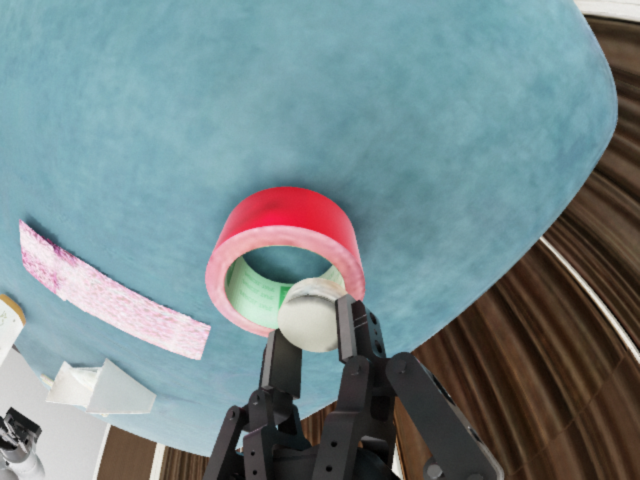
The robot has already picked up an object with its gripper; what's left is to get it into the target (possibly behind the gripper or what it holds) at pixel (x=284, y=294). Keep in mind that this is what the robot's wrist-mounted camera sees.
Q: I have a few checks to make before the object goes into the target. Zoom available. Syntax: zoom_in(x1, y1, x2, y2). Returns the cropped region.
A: zoom_in(150, 80, 450, 380)
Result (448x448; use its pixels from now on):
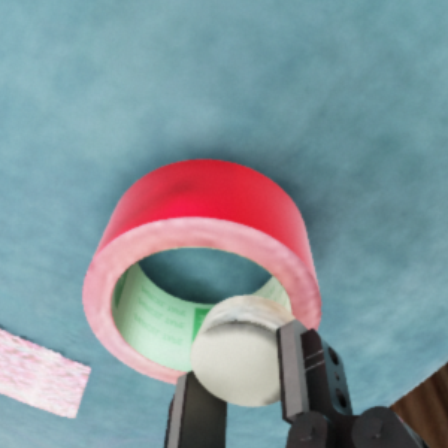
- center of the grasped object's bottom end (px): (252, 338)
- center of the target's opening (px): (200, 320)
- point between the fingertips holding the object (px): (249, 373)
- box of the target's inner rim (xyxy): [110, 247, 292, 374]
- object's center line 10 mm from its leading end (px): (248, 354)
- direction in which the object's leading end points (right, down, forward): [0.17, -0.37, 0.91]
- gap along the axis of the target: 10.1 mm
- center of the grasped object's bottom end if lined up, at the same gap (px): (198, 339)
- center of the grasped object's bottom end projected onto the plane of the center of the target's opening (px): (252, 320)

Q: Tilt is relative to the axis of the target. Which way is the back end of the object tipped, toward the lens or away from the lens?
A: Toward the lens

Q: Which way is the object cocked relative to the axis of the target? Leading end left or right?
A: right

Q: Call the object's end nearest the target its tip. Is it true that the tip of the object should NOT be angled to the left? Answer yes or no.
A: no

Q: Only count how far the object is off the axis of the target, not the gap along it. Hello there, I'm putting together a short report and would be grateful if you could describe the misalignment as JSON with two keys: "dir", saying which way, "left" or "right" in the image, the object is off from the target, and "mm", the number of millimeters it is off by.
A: {"dir": "right", "mm": 21.2}
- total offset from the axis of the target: 21.2 mm
